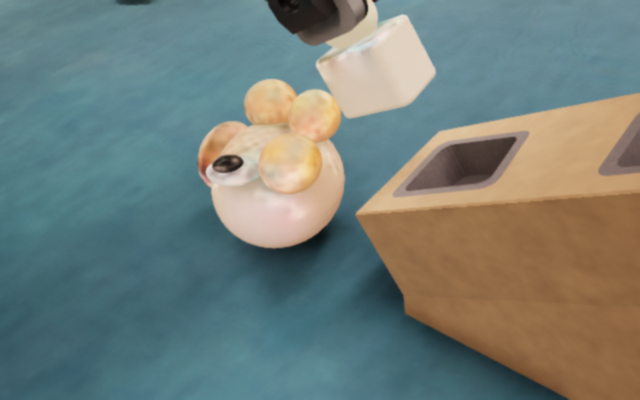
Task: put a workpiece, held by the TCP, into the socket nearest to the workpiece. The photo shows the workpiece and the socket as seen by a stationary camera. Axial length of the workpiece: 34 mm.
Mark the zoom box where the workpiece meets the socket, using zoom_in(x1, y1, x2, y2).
zoom_in(360, 0, 620, 260)
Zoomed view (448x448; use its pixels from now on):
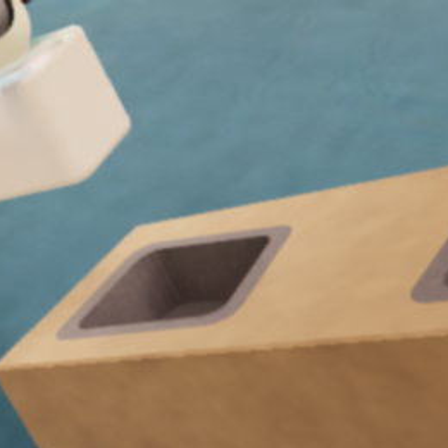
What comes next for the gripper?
Move the workpiece 8.2 mm right and 17.4 mm towards the camera. Then slide it straight in.
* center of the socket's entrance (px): (178, 280)
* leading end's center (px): (59, 165)
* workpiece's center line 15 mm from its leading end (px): (16, 88)
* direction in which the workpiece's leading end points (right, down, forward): [0.50, 0.80, 0.33]
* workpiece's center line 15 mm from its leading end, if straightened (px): (16, 88)
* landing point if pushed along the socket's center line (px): (117, 272)
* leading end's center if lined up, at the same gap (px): (116, 164)
